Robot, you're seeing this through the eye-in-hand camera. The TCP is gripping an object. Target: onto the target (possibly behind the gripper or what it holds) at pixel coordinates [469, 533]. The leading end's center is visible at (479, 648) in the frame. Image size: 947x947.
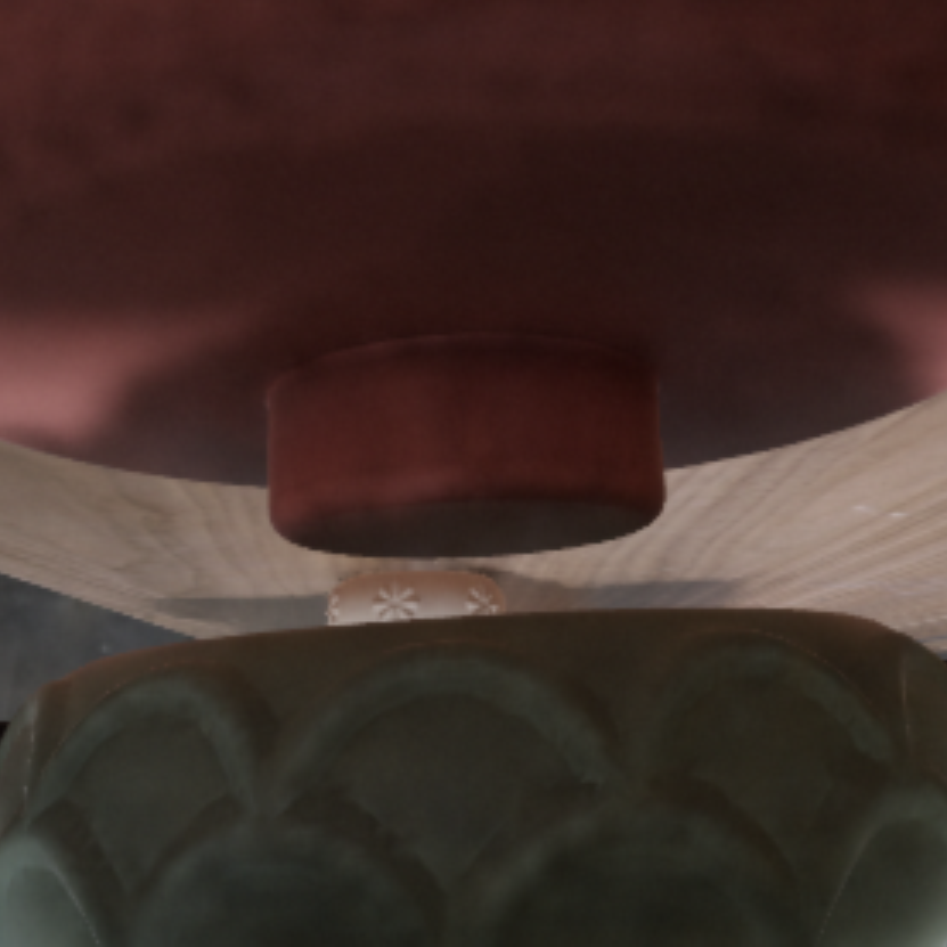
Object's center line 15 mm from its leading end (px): (492, 895)
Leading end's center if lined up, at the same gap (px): (473, 632)
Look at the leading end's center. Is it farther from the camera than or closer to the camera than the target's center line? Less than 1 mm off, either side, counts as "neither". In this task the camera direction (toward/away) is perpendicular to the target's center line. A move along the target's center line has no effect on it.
Farther
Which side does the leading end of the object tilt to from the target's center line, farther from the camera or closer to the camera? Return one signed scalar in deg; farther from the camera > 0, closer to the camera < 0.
0
